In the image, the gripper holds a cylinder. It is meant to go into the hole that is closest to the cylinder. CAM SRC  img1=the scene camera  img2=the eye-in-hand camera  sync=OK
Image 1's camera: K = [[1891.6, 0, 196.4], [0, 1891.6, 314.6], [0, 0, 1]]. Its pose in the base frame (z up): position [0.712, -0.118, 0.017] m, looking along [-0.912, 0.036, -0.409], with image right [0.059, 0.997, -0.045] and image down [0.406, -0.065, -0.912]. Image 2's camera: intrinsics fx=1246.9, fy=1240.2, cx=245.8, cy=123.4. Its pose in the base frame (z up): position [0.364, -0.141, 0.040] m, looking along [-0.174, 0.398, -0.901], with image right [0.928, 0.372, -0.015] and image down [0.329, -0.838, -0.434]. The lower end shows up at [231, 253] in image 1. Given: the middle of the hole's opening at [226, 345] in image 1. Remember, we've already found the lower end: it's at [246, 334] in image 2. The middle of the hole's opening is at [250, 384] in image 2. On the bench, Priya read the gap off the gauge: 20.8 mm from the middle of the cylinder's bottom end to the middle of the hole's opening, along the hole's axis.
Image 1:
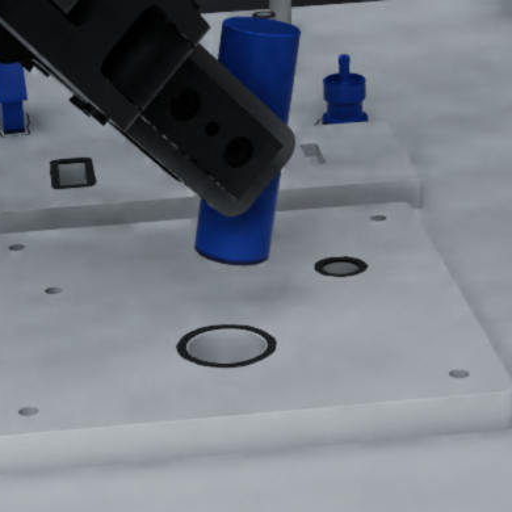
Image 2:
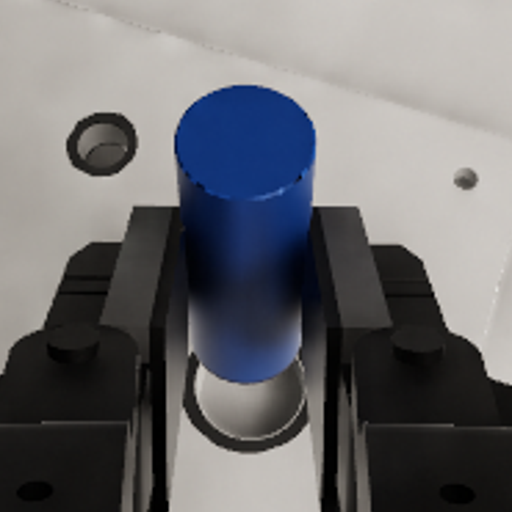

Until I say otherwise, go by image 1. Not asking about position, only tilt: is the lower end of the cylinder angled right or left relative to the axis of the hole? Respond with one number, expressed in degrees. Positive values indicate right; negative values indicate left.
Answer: -9

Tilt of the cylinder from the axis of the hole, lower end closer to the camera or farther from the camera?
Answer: closer

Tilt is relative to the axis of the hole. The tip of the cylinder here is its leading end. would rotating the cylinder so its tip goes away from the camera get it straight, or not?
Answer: yes

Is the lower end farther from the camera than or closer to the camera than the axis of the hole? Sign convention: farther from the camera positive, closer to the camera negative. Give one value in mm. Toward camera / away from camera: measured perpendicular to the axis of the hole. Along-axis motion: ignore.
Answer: 1.3

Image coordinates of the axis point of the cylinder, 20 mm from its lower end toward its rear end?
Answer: [243, 163]

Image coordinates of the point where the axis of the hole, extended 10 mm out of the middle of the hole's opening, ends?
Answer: [224, 303]

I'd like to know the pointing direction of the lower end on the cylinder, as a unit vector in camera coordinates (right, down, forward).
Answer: [-0.12, 0.93, 0.35]

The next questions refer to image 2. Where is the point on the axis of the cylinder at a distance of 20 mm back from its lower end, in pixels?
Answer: [245, 266]

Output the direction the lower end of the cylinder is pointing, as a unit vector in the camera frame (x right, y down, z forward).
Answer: [0.00, 0.58, 0.81]

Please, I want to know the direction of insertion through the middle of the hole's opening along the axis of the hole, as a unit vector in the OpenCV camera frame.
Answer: [0.01, 0.43, 0.90]

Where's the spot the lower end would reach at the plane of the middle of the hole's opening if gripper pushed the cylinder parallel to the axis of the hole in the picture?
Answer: [248, 370]

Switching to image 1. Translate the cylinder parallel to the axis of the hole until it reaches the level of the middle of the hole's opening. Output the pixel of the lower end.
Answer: [235, 342]
